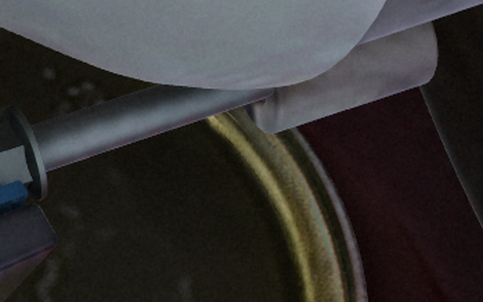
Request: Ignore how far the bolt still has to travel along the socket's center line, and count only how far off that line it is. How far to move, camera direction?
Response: 11 mm away from the camera.
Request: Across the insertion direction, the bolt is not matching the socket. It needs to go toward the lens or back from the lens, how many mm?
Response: Back from the lens, 11 mm.
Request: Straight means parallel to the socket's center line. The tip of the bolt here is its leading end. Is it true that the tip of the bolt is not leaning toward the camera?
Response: Yes
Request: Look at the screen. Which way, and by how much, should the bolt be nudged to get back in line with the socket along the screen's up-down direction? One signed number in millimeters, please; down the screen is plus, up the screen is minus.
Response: +1 mm
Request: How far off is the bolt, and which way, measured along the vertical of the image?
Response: 1 mm toward the top
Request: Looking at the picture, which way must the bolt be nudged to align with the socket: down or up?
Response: Down
